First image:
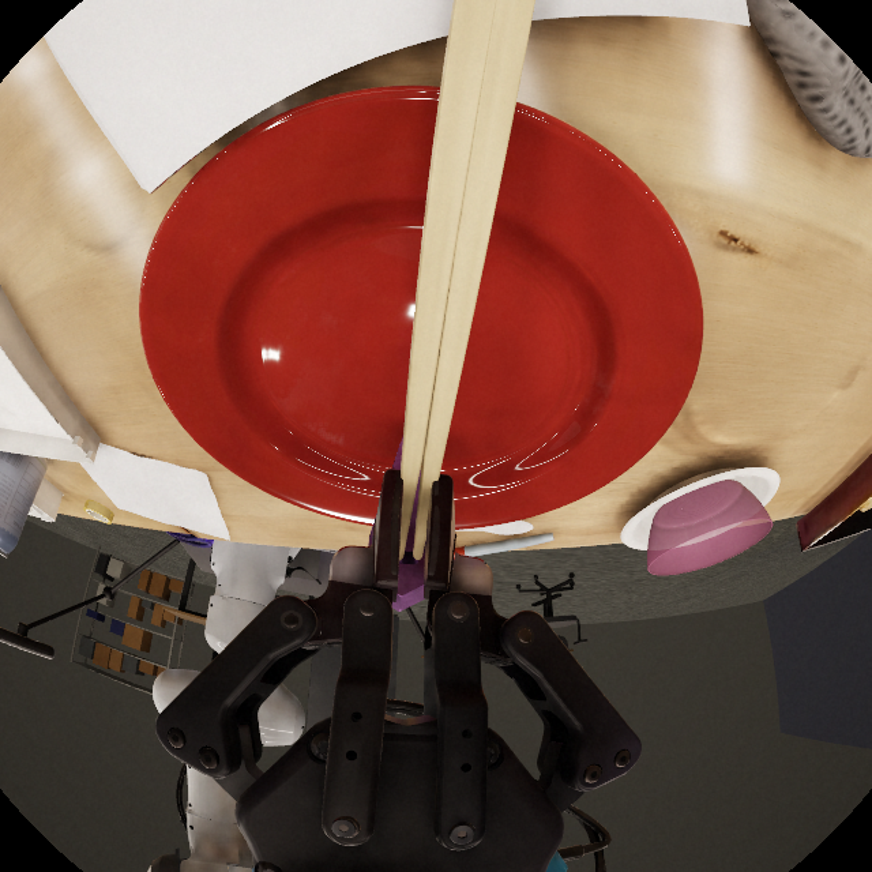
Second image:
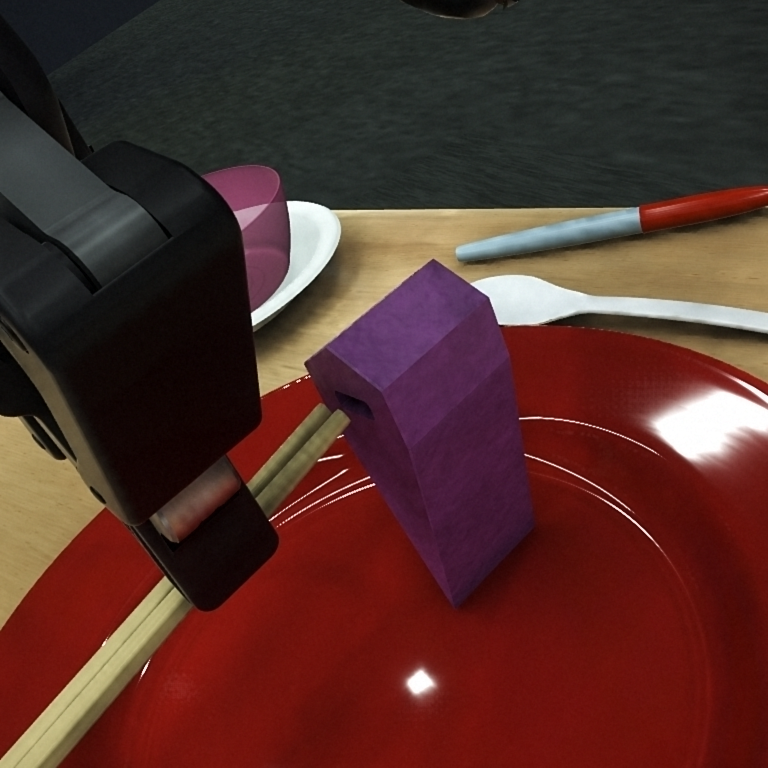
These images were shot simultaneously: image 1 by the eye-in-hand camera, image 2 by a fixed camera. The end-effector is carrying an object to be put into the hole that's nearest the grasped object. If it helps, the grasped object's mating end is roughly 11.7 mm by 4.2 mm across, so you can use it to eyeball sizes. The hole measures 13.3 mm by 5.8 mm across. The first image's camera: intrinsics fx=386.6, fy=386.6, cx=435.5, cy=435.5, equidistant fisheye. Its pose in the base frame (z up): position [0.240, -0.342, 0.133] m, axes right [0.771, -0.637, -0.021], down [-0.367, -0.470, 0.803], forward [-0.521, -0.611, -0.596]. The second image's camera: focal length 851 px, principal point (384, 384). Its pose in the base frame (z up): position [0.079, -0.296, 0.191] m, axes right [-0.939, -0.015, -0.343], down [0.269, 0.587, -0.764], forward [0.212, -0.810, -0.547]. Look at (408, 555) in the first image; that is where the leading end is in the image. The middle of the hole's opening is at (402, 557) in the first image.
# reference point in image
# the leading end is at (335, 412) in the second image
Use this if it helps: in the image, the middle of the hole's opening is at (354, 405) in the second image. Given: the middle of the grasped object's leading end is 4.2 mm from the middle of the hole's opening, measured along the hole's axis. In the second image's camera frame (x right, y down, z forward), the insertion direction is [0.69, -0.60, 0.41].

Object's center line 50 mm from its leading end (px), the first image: (419, 479)
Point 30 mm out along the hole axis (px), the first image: (405, 531)
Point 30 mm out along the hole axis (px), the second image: (258, 489)
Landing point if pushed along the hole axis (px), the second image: (347, 401)
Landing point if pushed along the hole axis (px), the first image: (407, 558)
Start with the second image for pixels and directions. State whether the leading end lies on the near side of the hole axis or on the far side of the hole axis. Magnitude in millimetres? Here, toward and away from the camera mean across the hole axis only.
Far side, 1 mm
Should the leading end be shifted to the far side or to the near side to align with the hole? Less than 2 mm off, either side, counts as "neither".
neither
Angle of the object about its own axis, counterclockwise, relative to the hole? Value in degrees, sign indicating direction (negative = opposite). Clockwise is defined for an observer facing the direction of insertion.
6
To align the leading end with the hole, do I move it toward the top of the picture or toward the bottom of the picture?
Down
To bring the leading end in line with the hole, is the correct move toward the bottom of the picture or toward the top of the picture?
Down
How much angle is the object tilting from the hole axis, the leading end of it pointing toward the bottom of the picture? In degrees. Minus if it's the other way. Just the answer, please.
-8
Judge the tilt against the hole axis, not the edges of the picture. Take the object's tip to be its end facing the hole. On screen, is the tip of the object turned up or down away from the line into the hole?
up
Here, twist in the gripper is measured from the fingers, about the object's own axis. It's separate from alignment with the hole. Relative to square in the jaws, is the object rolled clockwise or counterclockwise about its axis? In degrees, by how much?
Counterclockwise, 7°
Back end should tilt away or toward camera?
toward
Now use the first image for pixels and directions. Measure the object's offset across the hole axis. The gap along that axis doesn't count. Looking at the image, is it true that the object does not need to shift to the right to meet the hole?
Yes
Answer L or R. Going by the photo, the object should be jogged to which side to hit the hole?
L
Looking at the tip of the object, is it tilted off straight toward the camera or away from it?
Toward
